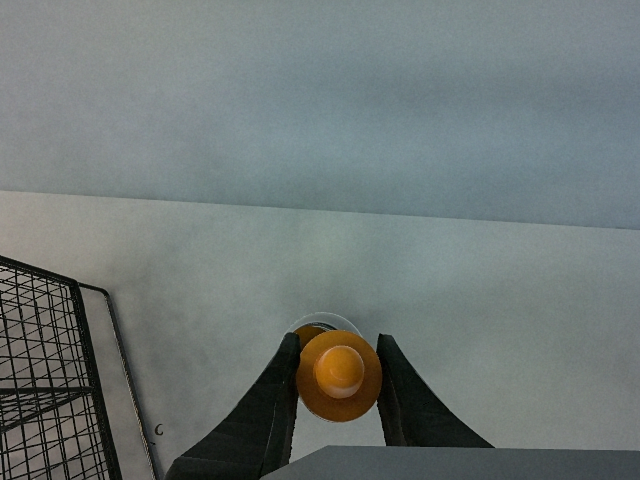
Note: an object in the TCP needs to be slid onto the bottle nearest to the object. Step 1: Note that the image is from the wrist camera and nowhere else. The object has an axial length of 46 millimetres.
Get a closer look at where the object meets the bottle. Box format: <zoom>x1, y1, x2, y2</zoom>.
<zoom>230, 230, 460, 460</zoom>
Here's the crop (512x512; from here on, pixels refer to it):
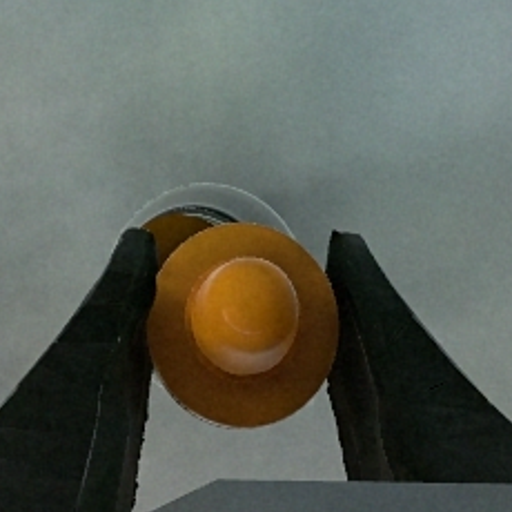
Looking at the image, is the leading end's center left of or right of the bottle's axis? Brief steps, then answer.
Leading end at [238, 328], bottle at [177, 282]
Gap along the axis ≈ 8.1 mm
Pushed straight on, it lands at [239, 326]
Its miss has a component of 62.4 px right
Scale that way ≈ 5.3 px/mm
Offset = 62.4 / 5.3 = 11.8 mm
Answer: Right
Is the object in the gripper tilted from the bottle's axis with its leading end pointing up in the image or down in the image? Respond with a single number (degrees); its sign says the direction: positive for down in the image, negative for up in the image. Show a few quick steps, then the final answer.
Leading end at [238, 328]
30 mm back along its center line: [248, 314]
If it were straight, that would be at [229, 336]
The difference has a component of 22.1 px up in the image
At about 7.61 px/mm, that's 22.1 / 7.61 = 2.9 mm
Its back end leans asin(2.9 / 30) = 6° that way, so its leading end points down in the image
Answer: 6
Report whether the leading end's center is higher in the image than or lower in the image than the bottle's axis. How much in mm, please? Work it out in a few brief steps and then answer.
Leading end at [238, 328], bottle at [177, 282]
Gap along the axis ≈ 8.1 mm
Pushed straight on, it lands at [239, 326]
Its miss has a component of 44.2 px down in the image
Scale that way ≈ 5.64 px/mm
Offset = 44.2 / 5.64 = 7.8 mm
Answer: 7.8 mm lower
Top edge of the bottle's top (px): [177, 213]
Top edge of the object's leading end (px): [236, 236]
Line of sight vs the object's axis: 4 degrees
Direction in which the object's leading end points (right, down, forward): [0.00, 0.42, 0.91]
